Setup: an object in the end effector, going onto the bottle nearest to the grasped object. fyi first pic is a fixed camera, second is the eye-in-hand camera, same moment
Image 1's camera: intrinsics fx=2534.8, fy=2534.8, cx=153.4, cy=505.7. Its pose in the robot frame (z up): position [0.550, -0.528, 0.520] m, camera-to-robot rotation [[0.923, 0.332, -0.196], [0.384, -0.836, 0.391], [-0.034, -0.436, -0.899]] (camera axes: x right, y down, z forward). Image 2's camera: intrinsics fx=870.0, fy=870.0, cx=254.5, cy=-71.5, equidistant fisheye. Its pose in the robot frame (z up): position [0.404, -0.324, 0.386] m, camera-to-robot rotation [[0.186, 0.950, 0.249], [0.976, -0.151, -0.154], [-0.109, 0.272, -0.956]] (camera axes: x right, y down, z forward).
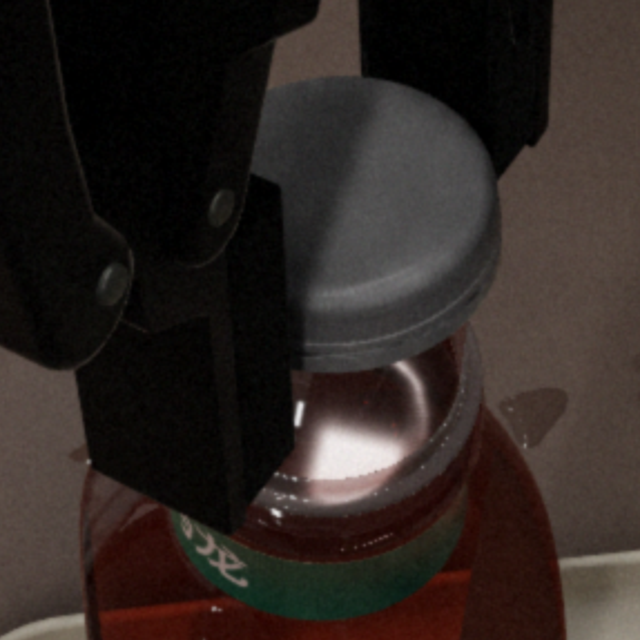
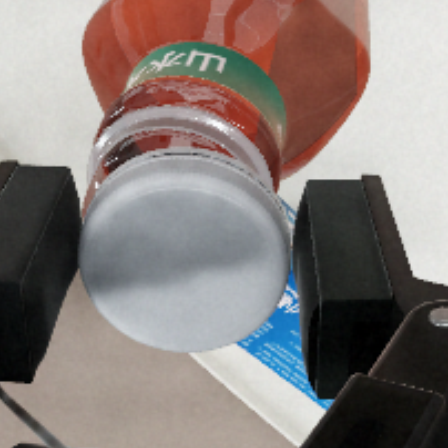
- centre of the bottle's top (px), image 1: (326, 315)
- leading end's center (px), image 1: (338, 248)
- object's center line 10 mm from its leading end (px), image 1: (334, 192)
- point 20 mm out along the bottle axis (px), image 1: (330, 229)
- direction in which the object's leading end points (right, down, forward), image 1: [0.11, 0.59, 0.80]
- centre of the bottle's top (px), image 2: (166, 227)
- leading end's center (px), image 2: (186, 241)
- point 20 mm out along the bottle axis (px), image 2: (144, 288)
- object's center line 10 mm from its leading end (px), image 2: (182, 266)
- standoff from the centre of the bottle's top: 7 mm
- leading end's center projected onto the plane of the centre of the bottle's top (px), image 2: (192, 222)
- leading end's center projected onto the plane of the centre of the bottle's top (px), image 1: (336, 276)
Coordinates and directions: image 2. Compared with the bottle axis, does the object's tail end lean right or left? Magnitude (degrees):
right, 3°
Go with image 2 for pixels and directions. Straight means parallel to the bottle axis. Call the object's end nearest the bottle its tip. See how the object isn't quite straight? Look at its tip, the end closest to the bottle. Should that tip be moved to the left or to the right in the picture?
Right
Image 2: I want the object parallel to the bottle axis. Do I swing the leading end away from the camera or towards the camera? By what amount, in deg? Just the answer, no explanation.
towards, 11°
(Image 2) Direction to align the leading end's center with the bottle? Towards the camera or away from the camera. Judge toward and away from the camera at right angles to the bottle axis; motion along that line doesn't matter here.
away
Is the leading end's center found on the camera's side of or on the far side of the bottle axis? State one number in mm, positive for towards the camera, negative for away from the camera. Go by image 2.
3
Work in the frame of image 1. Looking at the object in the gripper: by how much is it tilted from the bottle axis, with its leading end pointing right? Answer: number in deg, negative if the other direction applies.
5
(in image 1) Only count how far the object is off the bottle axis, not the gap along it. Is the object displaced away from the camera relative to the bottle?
Yes
